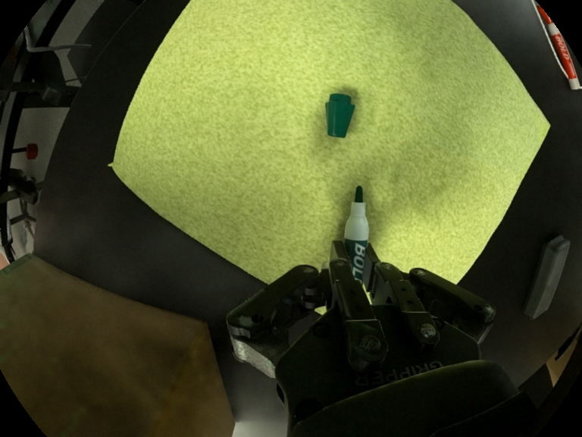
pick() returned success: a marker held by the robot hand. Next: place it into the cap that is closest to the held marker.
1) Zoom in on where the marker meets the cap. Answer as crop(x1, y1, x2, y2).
crop(270, 90, 420, 240)
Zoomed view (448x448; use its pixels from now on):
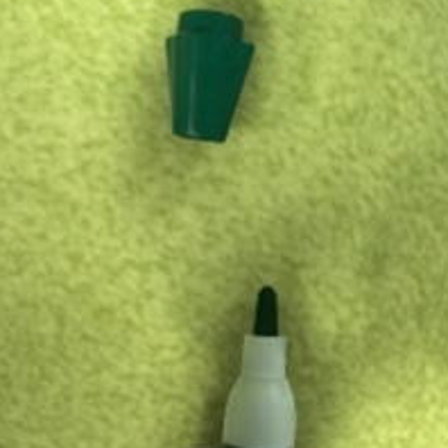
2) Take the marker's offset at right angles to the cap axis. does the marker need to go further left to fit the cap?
yes
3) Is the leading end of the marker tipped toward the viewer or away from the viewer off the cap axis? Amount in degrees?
Away, 11°
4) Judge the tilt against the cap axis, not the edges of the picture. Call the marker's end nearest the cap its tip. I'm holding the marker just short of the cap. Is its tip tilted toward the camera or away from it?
Away from the camera.
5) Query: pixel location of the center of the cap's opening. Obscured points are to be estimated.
[198, 138]
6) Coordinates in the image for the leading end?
[267, 285]
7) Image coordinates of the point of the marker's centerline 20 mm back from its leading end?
[263, 370]
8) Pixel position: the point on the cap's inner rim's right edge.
[223, 142]
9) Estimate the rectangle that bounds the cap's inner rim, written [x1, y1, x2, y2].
[174, 135, 222, 142]
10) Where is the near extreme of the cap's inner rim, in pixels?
[197, 137]
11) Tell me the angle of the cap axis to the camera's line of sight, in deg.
87°
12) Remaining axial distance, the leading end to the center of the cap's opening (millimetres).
31.3 mm
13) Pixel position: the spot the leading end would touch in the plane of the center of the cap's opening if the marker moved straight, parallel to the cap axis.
[287, 153]
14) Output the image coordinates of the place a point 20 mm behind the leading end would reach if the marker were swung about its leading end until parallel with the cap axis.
[253, 366]
